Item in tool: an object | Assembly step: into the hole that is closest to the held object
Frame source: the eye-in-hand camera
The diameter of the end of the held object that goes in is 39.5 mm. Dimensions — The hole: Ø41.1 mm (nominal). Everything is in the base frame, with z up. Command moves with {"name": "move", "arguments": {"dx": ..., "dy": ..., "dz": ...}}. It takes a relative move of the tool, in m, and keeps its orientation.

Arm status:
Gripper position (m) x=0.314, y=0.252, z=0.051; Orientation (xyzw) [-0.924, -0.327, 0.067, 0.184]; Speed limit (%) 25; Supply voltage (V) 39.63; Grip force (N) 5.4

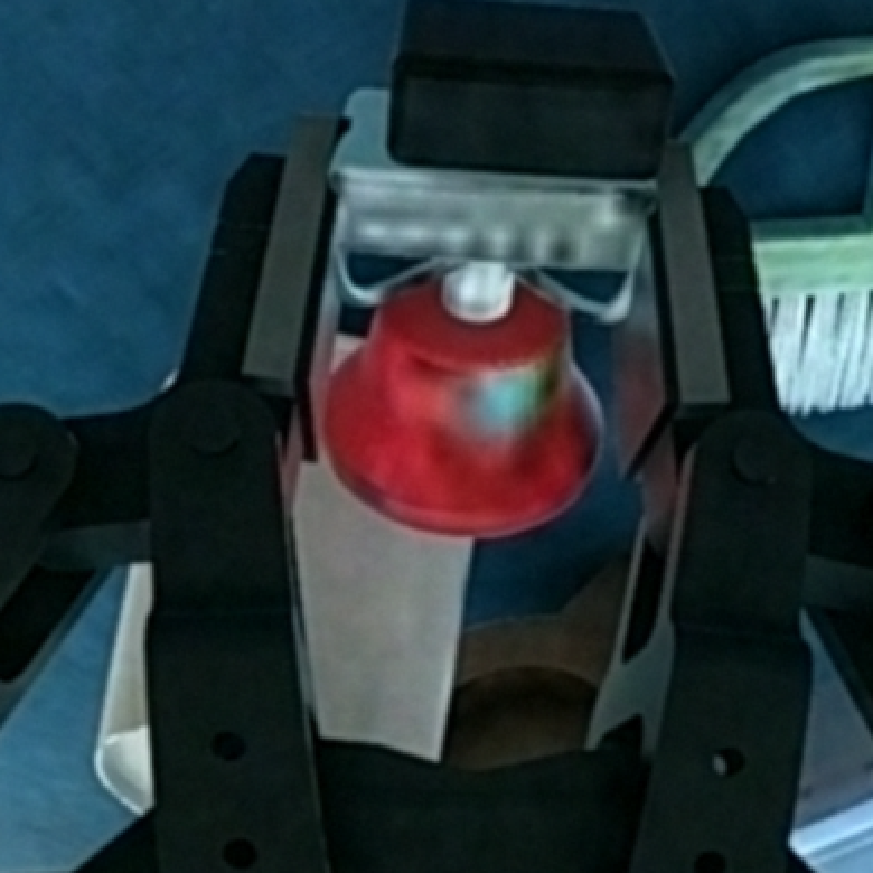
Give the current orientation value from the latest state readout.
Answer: [-0.924, -0.327, 0.067, 0.184]
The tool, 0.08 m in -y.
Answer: {"name": "move", "arguments": {"dx": 0.000, "dy": -0.080, "dz": 0.000}}
